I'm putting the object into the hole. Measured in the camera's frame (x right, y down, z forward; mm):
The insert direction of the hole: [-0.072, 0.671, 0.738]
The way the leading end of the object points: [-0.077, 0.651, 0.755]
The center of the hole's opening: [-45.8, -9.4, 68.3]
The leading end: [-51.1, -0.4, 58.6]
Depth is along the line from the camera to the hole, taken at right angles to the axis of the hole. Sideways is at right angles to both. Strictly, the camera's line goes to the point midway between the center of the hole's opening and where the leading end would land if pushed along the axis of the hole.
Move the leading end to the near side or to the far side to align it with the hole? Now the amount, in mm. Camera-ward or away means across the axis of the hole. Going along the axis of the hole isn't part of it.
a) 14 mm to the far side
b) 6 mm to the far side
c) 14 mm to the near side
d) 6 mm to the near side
b
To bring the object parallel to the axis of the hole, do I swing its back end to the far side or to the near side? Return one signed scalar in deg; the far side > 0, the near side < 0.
1.3
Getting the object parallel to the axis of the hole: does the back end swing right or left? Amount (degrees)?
0.8 deg right
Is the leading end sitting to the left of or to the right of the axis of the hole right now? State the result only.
Left
